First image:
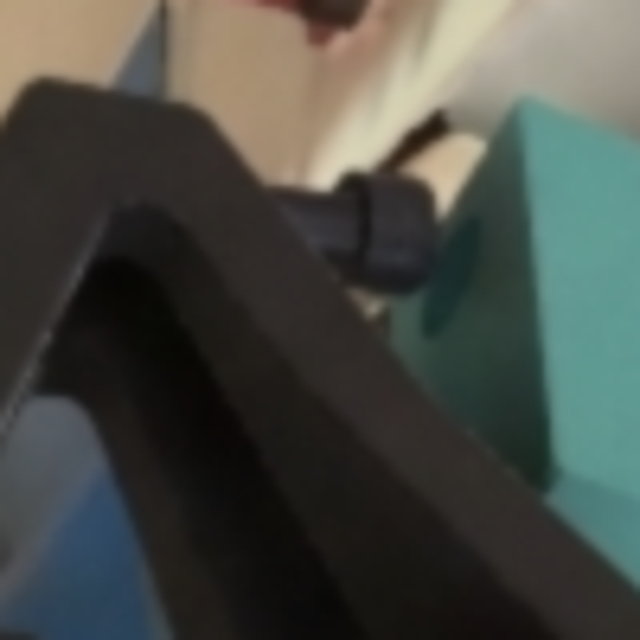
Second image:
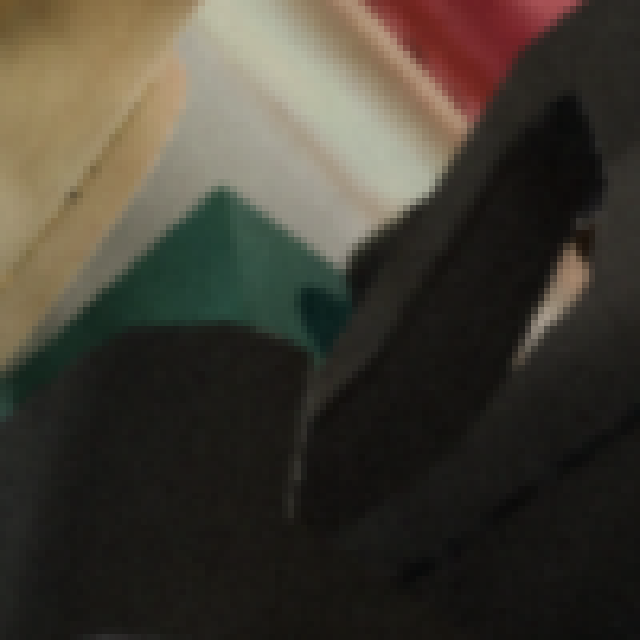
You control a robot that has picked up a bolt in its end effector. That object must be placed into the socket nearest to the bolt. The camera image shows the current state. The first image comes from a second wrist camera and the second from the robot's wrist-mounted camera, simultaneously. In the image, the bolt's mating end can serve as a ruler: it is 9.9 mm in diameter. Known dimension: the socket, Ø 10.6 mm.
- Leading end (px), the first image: (413, 237)
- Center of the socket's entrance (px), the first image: (450, 276)
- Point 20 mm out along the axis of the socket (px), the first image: (223, 187)
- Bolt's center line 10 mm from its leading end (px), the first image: (299, 223)
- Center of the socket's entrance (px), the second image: (354, 349)
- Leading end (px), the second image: (399, 304)
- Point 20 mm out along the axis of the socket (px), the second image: (571, 161)
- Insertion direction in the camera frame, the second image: [-0.71, 0.63, 0.31]
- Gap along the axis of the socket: 4 mm
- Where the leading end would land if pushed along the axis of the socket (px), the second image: (360, 338)
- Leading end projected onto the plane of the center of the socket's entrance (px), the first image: (454, 253)
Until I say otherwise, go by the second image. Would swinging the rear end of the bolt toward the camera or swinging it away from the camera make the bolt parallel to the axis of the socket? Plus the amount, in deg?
17 degrees away
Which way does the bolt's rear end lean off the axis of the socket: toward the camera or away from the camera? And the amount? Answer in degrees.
17 degrees toward
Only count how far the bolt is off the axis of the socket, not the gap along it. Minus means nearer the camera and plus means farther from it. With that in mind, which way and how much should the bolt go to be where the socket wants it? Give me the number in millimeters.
-2 mm
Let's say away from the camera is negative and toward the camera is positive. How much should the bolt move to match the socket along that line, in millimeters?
+2 mm
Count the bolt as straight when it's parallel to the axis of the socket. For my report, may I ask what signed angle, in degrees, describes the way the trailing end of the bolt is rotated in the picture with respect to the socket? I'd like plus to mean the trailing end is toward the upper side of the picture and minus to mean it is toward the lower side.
-4°
